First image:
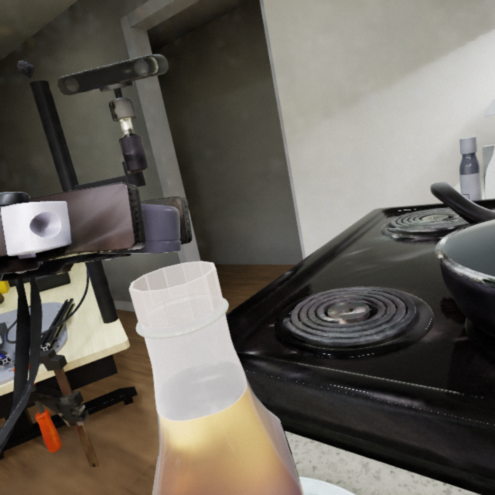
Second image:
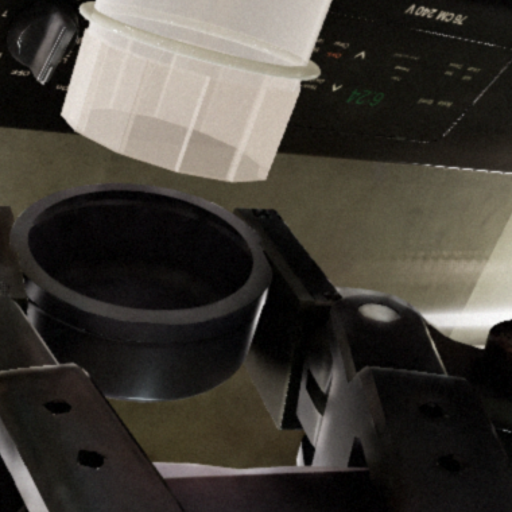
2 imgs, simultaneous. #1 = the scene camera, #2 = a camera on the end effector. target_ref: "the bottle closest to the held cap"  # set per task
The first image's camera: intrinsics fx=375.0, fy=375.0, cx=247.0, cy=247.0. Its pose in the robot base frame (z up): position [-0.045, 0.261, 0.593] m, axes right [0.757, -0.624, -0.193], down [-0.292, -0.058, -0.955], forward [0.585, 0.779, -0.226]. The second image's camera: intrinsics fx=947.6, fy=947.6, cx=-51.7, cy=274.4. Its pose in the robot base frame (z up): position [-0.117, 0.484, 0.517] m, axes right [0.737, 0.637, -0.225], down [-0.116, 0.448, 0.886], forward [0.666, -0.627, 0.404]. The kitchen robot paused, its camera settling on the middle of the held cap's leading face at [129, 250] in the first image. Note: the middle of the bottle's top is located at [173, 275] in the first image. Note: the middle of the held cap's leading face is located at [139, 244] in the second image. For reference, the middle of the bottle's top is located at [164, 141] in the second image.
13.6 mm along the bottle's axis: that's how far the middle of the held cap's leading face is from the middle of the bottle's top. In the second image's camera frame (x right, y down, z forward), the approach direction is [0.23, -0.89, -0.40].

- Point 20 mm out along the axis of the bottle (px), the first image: [161, 227]
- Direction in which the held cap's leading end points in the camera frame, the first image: [-0.02, 1.00, 0.05]
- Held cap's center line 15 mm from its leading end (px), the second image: [128, 319]
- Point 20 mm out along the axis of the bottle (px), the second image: [128, 248]
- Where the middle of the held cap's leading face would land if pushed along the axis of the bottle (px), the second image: [166, 164]
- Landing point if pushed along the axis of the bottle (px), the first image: [137, 282]
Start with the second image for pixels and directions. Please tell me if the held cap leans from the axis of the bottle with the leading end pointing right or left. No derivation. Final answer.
Left
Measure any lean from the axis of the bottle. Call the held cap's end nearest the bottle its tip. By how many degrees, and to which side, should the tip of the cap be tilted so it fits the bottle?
9° to the right
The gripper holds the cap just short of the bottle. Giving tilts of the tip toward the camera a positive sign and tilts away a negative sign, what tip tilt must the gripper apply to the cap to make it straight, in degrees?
-14°
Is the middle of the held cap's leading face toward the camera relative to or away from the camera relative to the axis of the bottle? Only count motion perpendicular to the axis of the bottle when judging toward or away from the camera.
Toward
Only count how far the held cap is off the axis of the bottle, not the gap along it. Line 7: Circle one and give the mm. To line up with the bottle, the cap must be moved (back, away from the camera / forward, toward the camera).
Back, away from the camera, 15 mm
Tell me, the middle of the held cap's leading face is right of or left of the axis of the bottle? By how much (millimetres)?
Right, 1 mm
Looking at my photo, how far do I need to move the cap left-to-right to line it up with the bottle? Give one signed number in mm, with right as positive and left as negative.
-1 mm
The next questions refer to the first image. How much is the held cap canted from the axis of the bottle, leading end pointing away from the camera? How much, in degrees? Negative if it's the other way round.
-6
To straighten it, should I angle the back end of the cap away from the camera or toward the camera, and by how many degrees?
Toward the camera, 6 degrees
